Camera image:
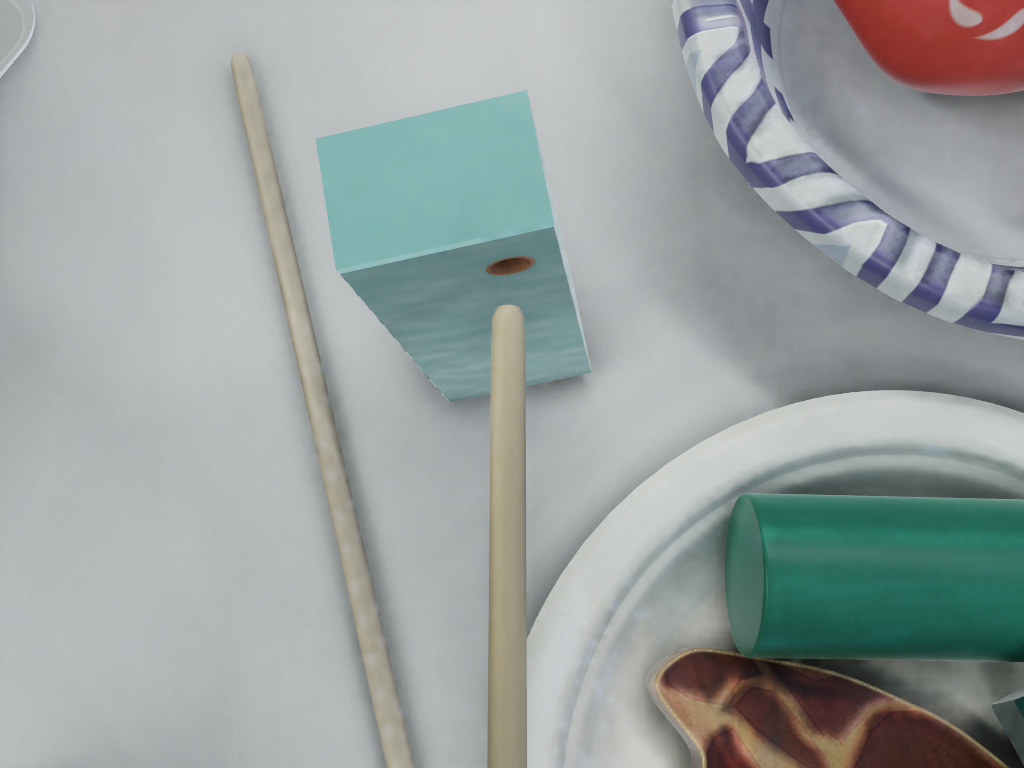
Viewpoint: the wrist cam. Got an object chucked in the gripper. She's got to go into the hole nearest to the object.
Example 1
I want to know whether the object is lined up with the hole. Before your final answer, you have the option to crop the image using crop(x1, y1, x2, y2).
crop(330, 200, 610, 480)
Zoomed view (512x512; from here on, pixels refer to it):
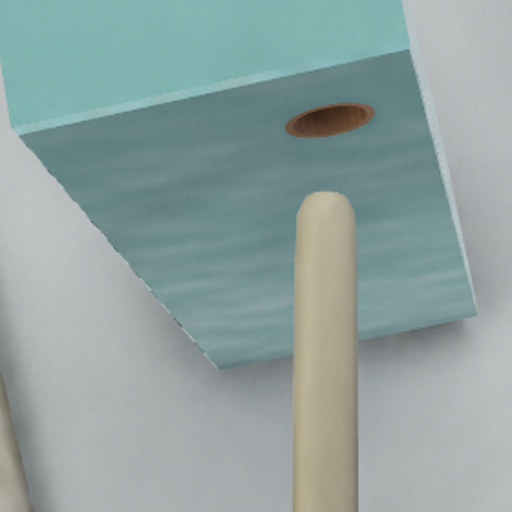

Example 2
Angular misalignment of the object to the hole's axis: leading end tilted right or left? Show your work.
Leading end at [326, 199]
10 mm back along its center line: [325, 323]
If it were straight, that would be at [350, 324]
The difference has a component of 23.6 px left
At about 13.31 px/mm, that's 23.6 / 13.31 = 1.8 mm
Its tail end leans asin(1.8 / 10) = 10° that way, so its leading end points right
So: Right

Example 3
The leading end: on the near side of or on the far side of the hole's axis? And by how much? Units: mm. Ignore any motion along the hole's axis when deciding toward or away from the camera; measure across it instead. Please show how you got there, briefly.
Leading end at [326, 199], hole at [329, 120]
Gap along the axis ≈ 7.3 mm
Pushed straight in, it lands at [309, 111]
Its miss has a component of 12.8 px to the near side
Scale that way ≈ 4.38 px/mm
Offset = 12.8 / 4.38 = 2.9 mm
So: Near side, 2.9 mm

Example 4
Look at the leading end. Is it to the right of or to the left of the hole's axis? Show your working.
Leading end at [326, 199], hole at [329, 120]
Gap along the axis ≈ 7.3 mm
Pushed straight in, it lands at [309, 111]
Its miss has a component of 18.6 px left
Scale that way ≈ 12.84 px/mm
Offset = 18.6 / 12.84 = 1.4 mm
So: Left

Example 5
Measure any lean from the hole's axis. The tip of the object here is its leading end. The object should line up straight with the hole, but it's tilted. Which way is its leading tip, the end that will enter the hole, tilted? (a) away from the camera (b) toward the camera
a

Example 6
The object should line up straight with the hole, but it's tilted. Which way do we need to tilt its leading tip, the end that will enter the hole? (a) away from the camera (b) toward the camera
b
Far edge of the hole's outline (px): [332, 133]
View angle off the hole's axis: 70°
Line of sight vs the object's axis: 68°
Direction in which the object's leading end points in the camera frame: [0.00, -0.95, 0.32]
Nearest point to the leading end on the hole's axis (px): [346, 207]
